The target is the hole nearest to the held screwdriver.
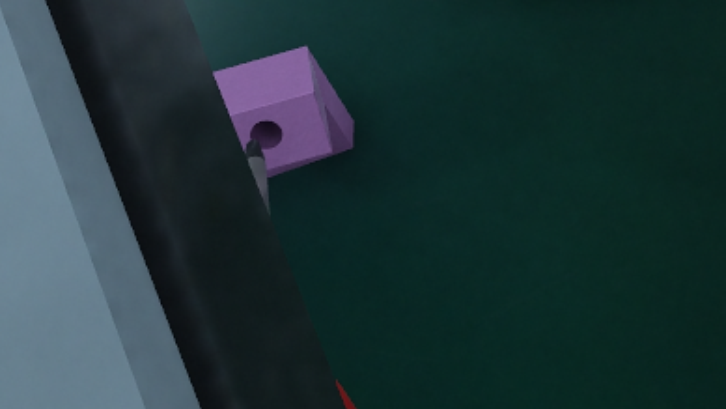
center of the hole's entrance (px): (266, 134)
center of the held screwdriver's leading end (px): (253, 141)
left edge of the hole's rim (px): (249, 136)
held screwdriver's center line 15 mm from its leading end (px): (254, 168)
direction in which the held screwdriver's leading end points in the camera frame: [-0.01, -0.38, 0.93]
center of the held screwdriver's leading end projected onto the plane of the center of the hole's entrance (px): (251, 99)
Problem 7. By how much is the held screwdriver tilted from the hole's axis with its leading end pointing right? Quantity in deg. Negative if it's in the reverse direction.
0.4
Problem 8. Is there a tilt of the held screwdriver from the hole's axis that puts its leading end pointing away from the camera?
yes
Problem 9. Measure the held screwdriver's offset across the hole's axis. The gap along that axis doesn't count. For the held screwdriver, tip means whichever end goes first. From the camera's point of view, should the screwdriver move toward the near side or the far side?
Toward the far side.
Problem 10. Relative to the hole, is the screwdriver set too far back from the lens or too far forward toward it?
Too far forward toward the lens, 10 mm.
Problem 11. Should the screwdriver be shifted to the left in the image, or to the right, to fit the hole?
It should be shifted to the right.
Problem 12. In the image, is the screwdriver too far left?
Yes
